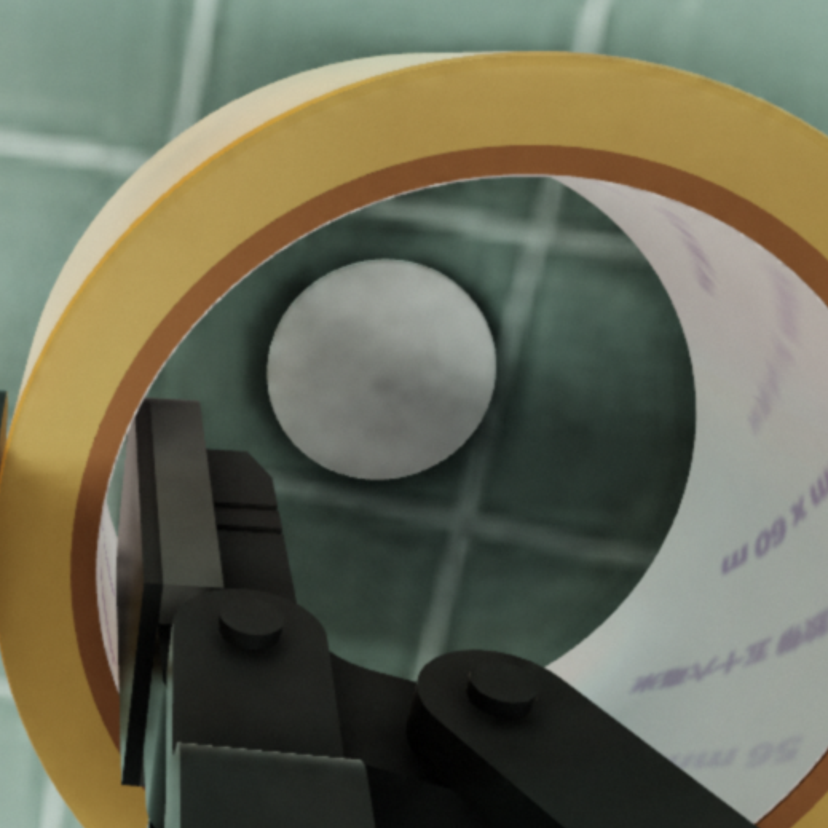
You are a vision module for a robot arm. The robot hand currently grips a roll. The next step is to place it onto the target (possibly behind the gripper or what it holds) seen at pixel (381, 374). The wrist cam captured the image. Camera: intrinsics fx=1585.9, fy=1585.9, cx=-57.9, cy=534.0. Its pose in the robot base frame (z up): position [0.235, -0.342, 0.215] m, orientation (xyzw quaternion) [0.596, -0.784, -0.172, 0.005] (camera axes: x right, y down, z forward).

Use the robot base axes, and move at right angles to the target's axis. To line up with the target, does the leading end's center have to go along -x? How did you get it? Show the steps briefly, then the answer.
Move right ≈ -1.5 mm, along [-0.30, -0.96, 0.00]
Move down in the image ≈ -7.8 mm, along [-0.96, 0.30, 0.00]
x: -1.5 × -0.3 + -7.8 × -0.96 = 7.9 mm
So: No
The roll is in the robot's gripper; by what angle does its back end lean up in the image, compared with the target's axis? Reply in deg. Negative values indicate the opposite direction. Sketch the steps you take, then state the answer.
Leading end at (391, 442)
50 mm back along its center line: (479, 561)
If it were straight, that would be at (426, 556)
The difference has a component of 3.0 px down in the image
At about 9.9 px/mm, that's 3.0 / 9.9 = 0.3 mm
Its back end leans asin(0.3 / 50) = 0° that way
So: 0
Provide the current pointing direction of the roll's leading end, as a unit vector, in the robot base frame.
[0.04, 0.09, -0.99]
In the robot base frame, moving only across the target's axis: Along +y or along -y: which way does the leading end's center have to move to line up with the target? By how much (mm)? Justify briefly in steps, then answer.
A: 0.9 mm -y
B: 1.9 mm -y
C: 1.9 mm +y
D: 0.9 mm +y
Move right ≈ -1.5 mm, along [-0.30, -0.96, 0.00]
Move down in the image ≈ -7.8 mm, along [-0.96, 0.30, 0.00]
y: -1.5 × -0.96 + -7.8 × 0.3 = -0.9 mm
So: A
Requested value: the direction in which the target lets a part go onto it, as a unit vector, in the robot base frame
[0.00, 0.00, -1.00]
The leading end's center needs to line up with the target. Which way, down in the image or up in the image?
Up
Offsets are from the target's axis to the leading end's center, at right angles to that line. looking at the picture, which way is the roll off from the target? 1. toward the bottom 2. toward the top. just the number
1
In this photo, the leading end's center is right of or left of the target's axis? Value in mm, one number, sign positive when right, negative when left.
1.5
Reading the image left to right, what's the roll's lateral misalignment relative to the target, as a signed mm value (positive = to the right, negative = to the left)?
+1.5 mm
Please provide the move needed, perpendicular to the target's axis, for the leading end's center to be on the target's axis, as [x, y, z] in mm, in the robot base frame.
[7.9, -0.9, 0.0]
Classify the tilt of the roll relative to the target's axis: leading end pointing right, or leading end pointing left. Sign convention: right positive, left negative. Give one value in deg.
-6
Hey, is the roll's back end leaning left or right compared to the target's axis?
Right
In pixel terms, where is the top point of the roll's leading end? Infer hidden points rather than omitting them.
(423, 53)
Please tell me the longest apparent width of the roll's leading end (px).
774
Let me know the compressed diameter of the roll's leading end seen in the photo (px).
717
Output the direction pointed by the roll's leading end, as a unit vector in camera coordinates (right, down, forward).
[0.10, -0.29, 0.95]
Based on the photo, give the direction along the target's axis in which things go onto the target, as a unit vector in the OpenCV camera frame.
[0.20, -0.28, 0.94]
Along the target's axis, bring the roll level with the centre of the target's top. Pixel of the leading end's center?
(388, 434)
